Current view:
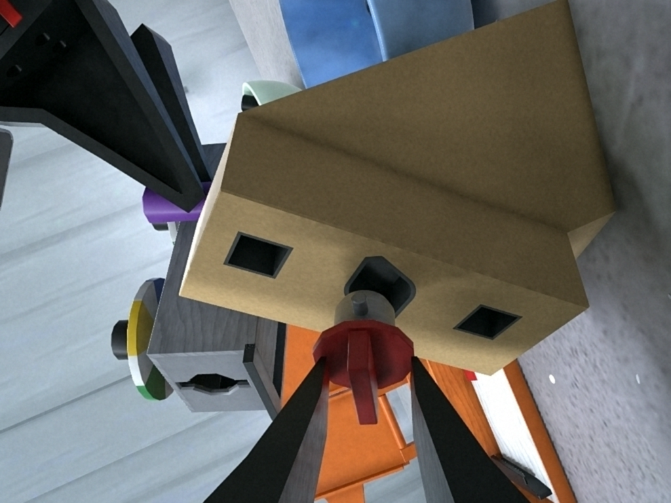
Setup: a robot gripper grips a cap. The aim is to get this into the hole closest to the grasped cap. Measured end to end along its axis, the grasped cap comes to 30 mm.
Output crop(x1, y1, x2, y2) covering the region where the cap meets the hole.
crop(240, 200, 510, 470)
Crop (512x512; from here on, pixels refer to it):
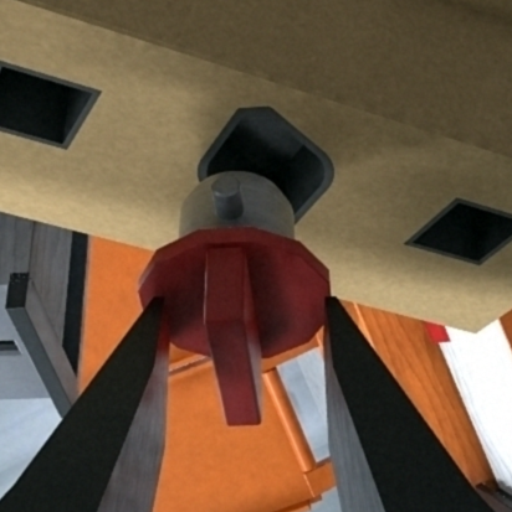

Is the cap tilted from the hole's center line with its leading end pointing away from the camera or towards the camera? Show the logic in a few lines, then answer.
Leading end at (236, 202)
30 mm back along its center line: (234, 374)
If it were straight, that would be at (237, 391)
The difference has a component of 15.2 px towards the camera
At about 3.33 px/mm, that's 15.2 / 3.33 = 4.6 mm
Its back end leans asin(4.6 / 30) = 9° that way, so its leading end points away from the camera
=> away

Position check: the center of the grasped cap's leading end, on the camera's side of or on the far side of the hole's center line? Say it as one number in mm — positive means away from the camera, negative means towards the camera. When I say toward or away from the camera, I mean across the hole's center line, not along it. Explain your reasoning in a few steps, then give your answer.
Leading end at (236, 202), hole at (265, 174)
Gap along the axis ≈ 6.5 mm
Pushed straight in, it lands at (236, 167)
Its miss has a component of 6.5 px towards the camera
Scale that way ≈ 3.8 px/mm
Offset = 6.5 / 3.8 = 1.7 mm
=> -1.7

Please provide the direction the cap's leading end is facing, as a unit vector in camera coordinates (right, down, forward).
[0.05, -0.66, 0.75]

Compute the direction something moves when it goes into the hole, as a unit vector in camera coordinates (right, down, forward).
[0.03, -0.77, 0.64]

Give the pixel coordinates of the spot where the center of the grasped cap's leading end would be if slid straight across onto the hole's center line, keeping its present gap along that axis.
(266, 208)
